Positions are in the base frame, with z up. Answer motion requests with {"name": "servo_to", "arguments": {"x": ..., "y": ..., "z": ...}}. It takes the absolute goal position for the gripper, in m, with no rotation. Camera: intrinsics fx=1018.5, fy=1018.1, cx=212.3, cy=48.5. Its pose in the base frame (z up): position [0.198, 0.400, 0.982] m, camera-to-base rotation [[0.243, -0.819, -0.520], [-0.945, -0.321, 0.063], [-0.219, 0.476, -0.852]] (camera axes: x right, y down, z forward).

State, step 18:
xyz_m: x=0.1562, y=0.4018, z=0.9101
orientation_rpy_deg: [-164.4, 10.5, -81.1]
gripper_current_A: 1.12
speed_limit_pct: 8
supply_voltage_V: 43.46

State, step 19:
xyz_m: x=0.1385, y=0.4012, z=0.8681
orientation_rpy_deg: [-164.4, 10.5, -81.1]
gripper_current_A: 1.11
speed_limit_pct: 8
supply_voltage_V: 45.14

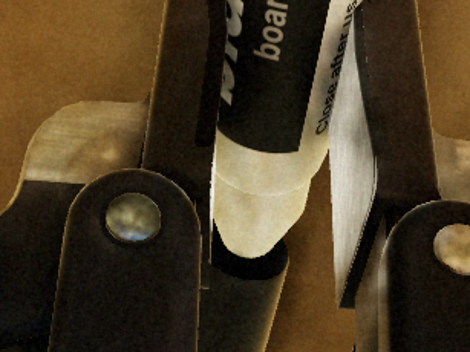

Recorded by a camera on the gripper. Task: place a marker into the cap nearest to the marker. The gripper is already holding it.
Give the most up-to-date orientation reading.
[-164.4, 10.5, -81.1]
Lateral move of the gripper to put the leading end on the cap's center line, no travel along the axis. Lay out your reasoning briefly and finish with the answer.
Now at x=0.1385, y=0.4012, z=0.8681
Move by x=0.0000, y=0.0001, z=-0.0046
x: 0.1385 + 0.0000 = 0.1385
y: 0.4012 + 0.0001 = 0.4013
z: 0.8681 - 0.0046 = 0.8635
So: {"name": "servo_to", "arguments": {"x": 0.1385, "y": 0.4013, "z": 0.8635}}
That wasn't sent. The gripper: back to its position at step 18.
{"name": "servo_to", "arguments": {"x": 0.1562, "y": 0.4018, "z": 0.9101}}
